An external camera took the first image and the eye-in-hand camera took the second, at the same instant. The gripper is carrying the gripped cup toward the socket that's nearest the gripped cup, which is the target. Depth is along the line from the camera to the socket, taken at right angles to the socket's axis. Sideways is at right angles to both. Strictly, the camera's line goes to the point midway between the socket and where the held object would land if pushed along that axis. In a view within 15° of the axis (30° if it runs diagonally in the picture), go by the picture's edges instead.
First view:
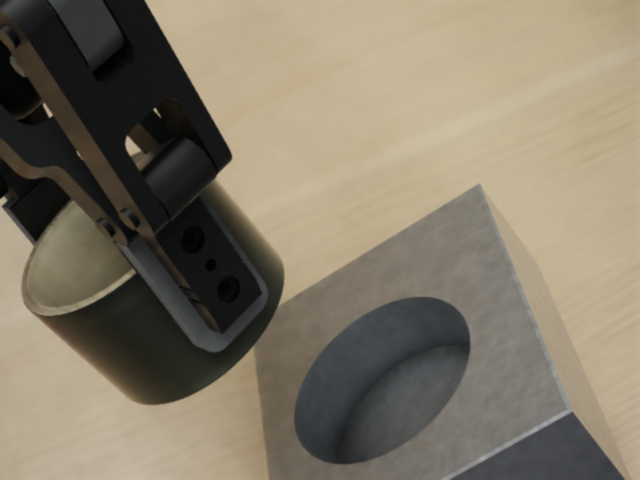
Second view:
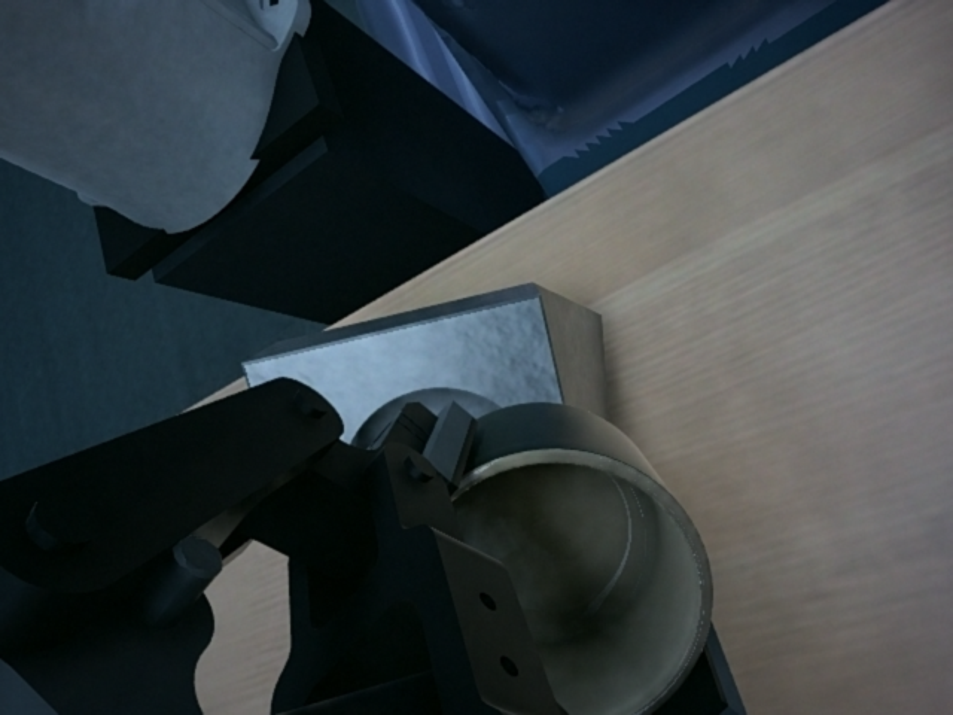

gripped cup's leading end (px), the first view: (200, 321)
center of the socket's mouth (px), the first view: (379, 377)
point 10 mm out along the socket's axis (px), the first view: (360, 355)
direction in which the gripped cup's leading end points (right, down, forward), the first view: [0.55, 0.65, 0.53]
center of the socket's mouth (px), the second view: (441, 485)
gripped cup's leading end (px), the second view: (538, 520)
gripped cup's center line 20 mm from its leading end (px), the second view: (545, 558)
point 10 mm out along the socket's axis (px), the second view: (439, 497)
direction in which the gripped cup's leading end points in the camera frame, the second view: [0.01, -0.17, 0.98]
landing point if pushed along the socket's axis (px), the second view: (526, 454)
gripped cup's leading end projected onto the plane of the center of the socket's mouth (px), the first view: (304, 429)
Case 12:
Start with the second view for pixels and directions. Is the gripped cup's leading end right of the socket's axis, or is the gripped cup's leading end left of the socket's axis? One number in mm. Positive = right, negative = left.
24.6
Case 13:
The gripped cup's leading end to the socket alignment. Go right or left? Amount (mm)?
24.6 mm left
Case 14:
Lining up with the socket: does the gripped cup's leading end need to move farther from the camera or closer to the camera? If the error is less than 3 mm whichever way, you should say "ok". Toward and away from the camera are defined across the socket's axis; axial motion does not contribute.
farther
